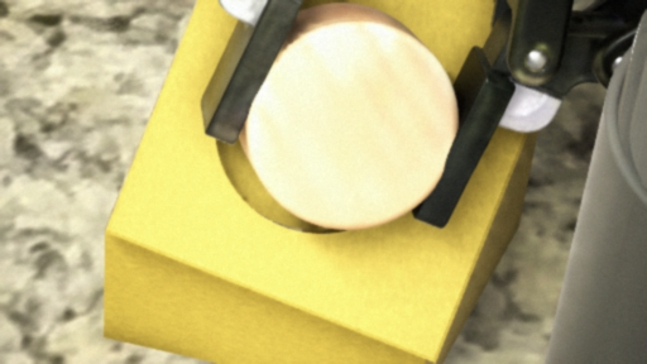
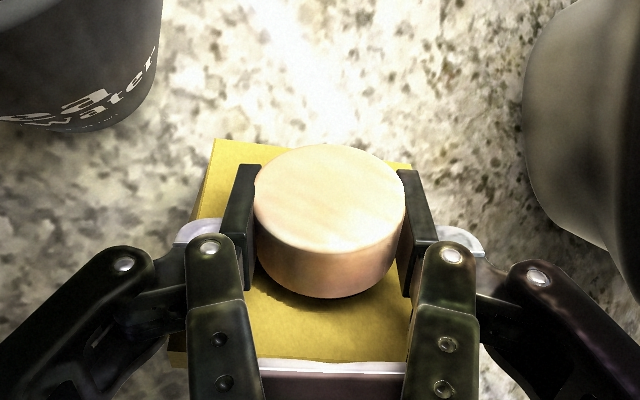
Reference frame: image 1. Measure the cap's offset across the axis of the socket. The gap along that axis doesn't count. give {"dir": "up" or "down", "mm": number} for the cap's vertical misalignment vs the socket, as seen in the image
{"dir": "up", "mm": 5.2}
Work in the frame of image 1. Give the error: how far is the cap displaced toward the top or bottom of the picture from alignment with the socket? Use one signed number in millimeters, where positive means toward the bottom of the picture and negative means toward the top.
-5.2 mm
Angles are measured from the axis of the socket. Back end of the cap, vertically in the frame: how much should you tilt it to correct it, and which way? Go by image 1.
12°, up
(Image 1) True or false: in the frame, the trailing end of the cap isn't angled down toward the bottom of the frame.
False
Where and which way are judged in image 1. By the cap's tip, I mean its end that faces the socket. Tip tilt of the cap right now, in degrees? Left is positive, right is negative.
+4°
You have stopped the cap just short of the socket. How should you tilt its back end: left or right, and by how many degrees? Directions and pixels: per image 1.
Left, 4°
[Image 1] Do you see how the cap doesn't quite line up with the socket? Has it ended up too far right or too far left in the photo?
It's ended up too far right.
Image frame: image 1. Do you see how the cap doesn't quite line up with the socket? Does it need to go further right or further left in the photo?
It needs to go further left.
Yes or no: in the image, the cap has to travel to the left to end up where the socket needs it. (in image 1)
Yes
